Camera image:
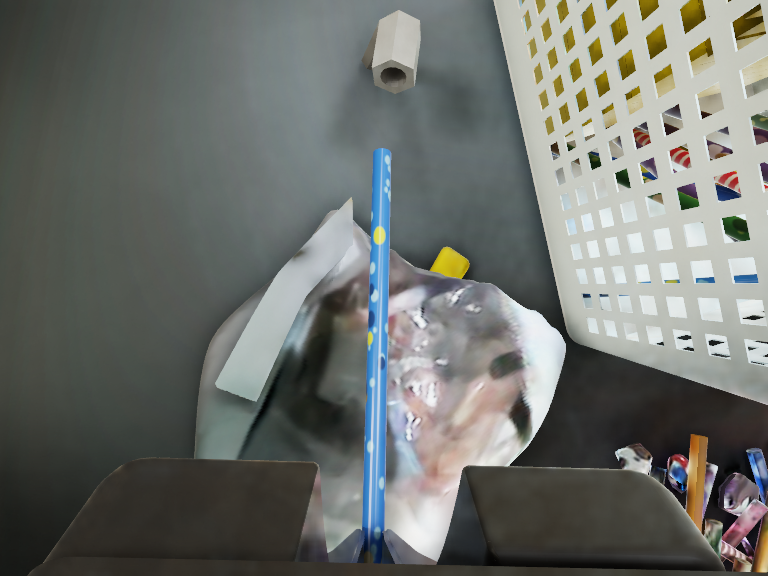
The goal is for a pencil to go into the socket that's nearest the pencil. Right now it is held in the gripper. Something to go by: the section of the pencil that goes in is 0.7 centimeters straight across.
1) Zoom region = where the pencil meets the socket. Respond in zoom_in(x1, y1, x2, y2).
zoom_in(320, 40, 530, 250)
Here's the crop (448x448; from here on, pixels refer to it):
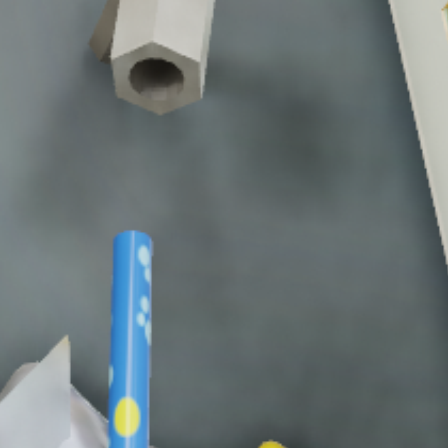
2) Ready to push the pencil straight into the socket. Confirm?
Not yet. Swing the pencil's tail end 6° to the left, pivoting on its leading end. Then guide it straight in.
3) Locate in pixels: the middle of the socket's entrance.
[156, 79]
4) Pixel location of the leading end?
[132, 240]
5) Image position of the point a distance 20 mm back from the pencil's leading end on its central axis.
[130, 341]
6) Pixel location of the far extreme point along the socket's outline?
[153, 100]
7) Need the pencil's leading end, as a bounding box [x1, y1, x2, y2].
[113, 230, 151, 251]
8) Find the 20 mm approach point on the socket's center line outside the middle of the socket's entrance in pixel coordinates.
[143, 167]
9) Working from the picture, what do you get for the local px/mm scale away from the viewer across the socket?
3.8
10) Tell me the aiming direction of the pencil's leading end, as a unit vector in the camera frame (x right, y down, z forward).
[0.02, -0.96, 0.29]
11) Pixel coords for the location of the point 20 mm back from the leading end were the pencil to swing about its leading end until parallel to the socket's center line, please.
[118, 339]
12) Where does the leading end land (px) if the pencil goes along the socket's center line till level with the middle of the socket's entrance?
[155, 82]
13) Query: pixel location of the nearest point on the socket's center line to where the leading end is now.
[133, 238]
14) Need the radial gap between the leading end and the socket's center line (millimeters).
0.7
